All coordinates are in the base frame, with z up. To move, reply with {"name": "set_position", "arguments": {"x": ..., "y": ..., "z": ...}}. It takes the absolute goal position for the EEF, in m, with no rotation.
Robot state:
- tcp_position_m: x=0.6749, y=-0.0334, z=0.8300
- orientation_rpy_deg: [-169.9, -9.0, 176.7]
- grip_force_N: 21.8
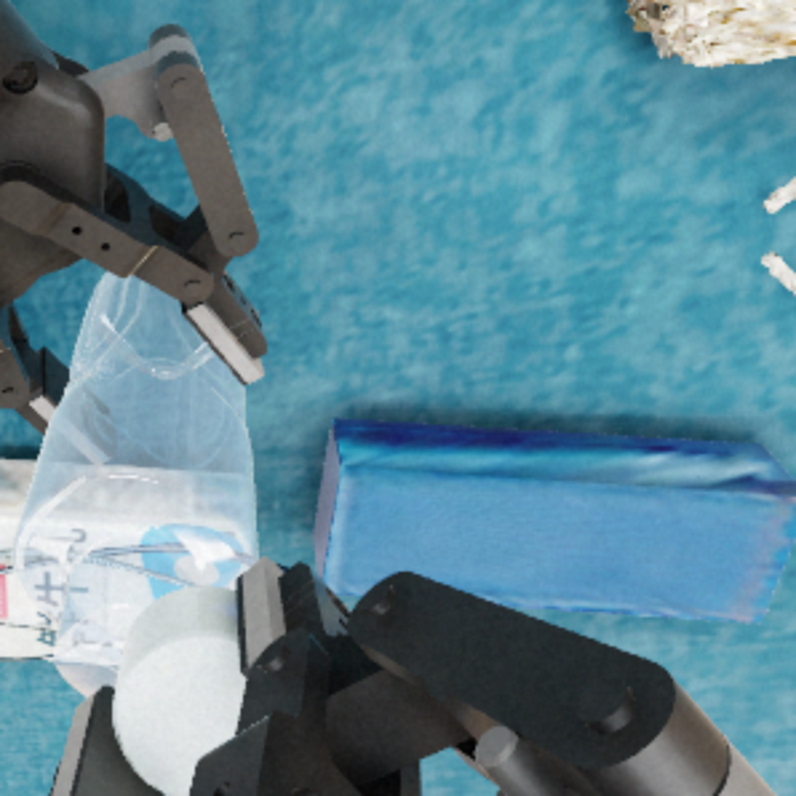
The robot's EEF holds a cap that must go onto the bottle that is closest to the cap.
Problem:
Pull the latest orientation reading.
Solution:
[-169.9, -9.0, 176.7]
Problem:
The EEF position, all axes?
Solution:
x=0.6749, y=-0.0334, z=0.8300
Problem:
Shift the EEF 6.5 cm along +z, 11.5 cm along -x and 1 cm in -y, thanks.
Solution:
{"name": "set_position", "arguments": {"x": 0.5599, "y": -0.0434, "z": 0.8950}}
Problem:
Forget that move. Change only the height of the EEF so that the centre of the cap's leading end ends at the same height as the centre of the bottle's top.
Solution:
{"name": "set_position", "arguments": {"x": 0.6749, "y": -0.0334, "z": 0.8243}}
